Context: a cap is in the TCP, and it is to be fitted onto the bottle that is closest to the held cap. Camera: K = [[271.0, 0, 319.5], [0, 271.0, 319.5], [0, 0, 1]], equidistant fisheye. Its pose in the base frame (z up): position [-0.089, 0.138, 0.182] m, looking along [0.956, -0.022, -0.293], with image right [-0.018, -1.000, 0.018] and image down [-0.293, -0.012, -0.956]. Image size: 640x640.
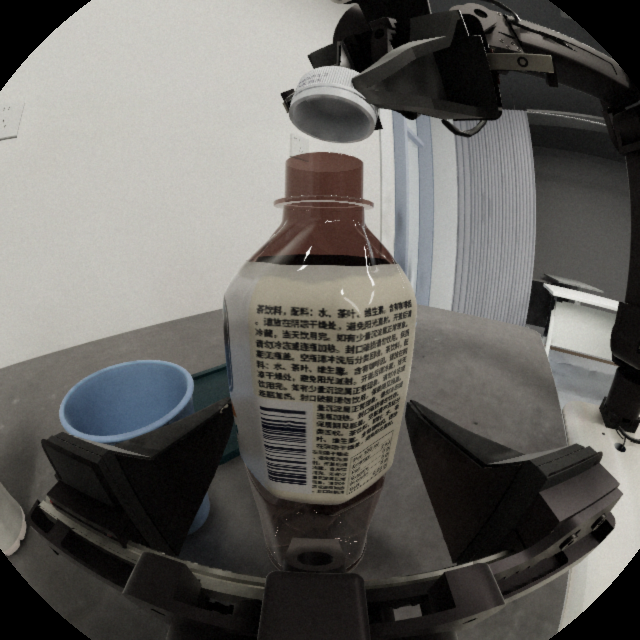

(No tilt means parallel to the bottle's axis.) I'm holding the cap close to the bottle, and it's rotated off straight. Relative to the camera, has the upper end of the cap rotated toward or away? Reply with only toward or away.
away

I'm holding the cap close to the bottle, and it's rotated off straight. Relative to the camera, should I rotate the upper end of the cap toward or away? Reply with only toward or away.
toward

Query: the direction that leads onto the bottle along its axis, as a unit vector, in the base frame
[0.00, 0.00, -1.00]

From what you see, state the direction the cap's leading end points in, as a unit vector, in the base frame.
[-0.18, 0.19, -0.97]

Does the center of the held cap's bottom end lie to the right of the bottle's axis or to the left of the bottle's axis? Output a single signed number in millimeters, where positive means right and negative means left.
+1.9

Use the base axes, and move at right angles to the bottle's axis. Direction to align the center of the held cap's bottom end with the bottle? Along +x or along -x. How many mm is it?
-x, 5.4 mm

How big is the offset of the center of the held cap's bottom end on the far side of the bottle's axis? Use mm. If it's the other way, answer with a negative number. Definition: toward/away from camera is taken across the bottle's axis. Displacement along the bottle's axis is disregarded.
+5.5

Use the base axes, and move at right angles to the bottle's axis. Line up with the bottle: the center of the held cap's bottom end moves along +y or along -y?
+y

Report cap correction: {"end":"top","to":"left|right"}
{"end":"top","to":"left"}

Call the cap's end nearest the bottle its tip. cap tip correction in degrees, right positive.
10.3

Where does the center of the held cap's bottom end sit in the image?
(331, 121)

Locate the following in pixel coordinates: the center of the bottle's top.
(324, 163)

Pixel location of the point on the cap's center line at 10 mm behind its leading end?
(336, 101)

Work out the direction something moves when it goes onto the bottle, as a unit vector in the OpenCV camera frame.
[-0.02, 0.96, 0.29]

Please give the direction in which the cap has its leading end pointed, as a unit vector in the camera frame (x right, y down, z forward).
[-0.20, 0.97, 0.11]

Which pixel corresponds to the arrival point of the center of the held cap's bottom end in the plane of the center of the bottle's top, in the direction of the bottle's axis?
(330, 167)
